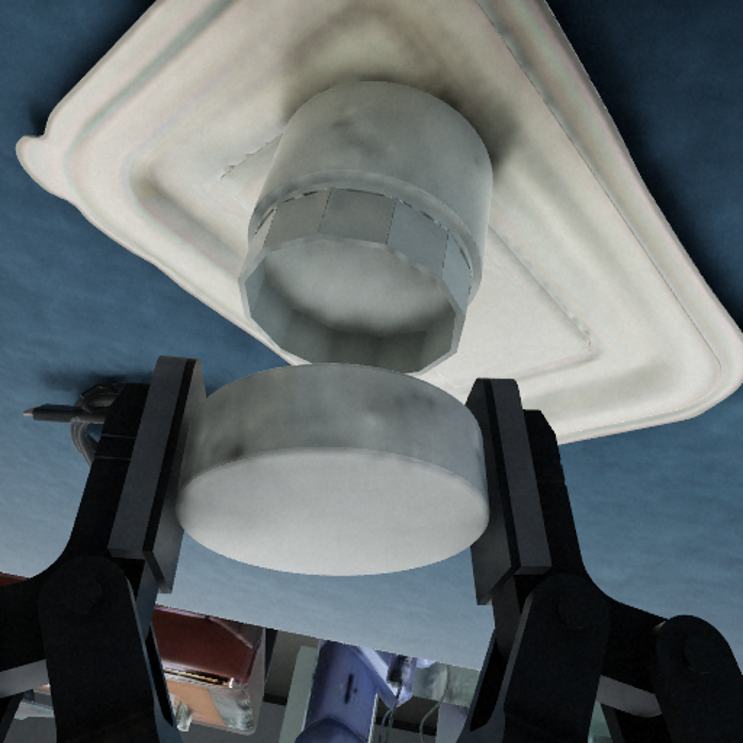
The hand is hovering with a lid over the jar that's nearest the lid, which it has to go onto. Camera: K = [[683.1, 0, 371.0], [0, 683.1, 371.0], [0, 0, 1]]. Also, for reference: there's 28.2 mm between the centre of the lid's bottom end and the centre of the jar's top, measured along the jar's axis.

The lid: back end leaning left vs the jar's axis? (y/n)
no

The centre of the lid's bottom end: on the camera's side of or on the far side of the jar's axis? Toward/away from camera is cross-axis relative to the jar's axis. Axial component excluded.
far side

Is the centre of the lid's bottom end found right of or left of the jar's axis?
right

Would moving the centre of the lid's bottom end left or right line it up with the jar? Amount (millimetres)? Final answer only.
3.0 mm left

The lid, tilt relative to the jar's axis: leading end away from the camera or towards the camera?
away

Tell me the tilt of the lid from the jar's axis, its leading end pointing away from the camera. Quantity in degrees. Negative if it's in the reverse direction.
3.3
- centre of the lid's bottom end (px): (336, 444)
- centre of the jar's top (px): (350, 317)
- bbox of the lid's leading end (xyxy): [189, 360, 481, 504]
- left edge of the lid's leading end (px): (189, 432)
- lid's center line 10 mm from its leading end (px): (334, 494)
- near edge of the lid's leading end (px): (355, 361)
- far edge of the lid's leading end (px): (322, 503)
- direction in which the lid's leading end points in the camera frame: [0.01, -0.82, 0.57]
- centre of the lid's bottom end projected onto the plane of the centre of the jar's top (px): (363, 325)
